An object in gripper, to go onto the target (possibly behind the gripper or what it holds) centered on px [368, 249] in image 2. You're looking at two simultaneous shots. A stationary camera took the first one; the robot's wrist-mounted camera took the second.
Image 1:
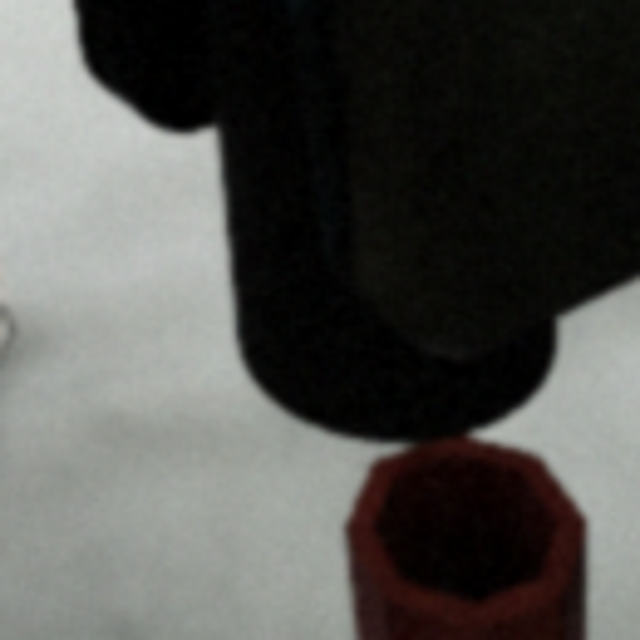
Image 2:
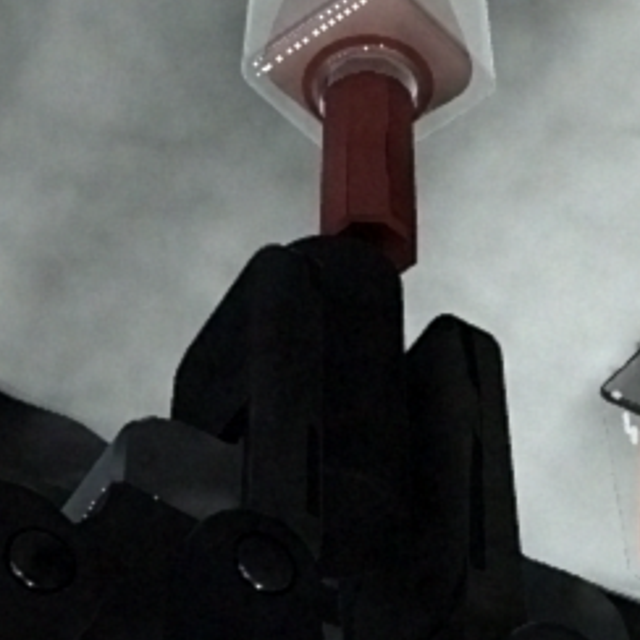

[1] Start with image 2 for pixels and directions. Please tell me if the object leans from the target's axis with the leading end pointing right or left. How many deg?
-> 0°
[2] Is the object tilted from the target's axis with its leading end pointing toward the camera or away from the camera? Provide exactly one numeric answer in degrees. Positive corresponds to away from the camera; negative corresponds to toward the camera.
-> 4
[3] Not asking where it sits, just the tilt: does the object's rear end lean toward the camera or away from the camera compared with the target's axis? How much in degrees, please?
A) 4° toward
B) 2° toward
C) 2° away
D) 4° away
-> A
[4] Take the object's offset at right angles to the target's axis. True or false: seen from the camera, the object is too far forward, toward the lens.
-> True
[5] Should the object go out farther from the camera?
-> Yes
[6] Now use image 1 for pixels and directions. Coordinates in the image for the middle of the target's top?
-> (464, 524)
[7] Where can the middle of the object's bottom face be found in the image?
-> (394, 332)
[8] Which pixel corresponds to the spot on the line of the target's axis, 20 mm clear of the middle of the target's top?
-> (450, 243)
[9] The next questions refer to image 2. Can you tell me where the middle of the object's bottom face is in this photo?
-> (330, 287)
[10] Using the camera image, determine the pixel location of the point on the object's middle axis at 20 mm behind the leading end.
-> (327, 415)
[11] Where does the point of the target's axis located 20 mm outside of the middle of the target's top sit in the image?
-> (369, 375)
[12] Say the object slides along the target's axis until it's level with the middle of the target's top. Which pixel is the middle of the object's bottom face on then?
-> (331, 229)
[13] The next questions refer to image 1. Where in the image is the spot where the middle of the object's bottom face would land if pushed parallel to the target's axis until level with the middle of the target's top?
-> (403, 457)
